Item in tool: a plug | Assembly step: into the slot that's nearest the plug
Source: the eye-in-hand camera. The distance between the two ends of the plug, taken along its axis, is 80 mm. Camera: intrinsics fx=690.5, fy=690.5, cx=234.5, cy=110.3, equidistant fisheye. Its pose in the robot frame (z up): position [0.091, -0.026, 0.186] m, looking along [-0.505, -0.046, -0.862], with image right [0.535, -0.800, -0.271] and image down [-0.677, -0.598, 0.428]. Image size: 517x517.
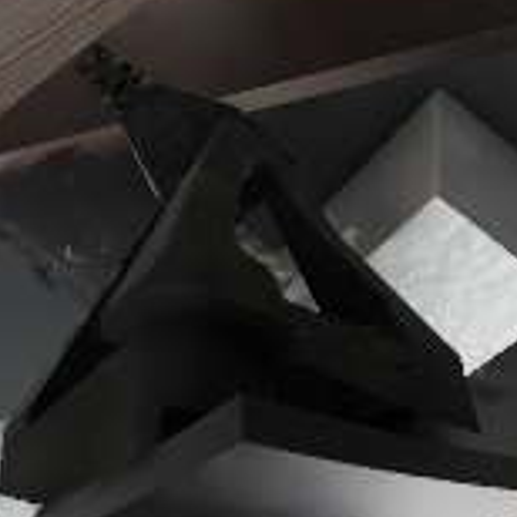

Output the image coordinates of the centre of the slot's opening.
(316, 270)

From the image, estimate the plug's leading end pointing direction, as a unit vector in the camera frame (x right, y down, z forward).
[0.75, 0.66, 0.05]

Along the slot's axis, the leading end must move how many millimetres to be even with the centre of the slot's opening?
4 mm

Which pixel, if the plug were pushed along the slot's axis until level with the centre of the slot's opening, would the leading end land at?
(323, 261)

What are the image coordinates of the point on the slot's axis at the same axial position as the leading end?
(305, 262)

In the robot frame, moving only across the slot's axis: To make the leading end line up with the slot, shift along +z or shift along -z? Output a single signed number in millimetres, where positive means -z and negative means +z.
-1

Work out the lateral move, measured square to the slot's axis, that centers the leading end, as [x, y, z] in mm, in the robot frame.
[-2.9, 0.0, 1.1]

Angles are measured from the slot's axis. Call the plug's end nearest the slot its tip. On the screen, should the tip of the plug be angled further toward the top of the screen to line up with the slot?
Yes

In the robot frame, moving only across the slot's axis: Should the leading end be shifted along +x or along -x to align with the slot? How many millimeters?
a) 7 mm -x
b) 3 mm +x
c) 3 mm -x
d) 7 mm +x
c

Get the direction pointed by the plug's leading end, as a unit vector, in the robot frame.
[-0.07, -1.00, 0.03]

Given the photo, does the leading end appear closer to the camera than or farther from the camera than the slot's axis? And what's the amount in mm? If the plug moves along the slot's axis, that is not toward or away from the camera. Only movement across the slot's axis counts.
Can't tell exactly from this view: probably between 5 mm closer and 10 mm farther. A closer look or another angle would help.
